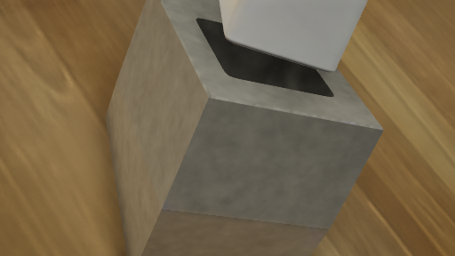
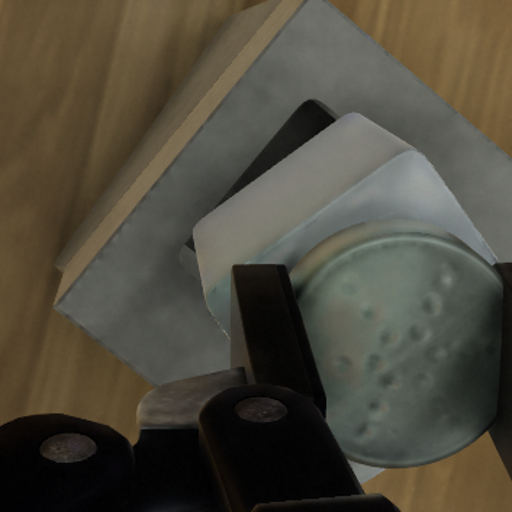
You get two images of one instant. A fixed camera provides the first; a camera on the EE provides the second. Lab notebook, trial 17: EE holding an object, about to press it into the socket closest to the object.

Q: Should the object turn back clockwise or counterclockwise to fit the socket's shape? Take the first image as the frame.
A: counterclockwise

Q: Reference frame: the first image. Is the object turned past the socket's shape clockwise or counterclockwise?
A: clockwise
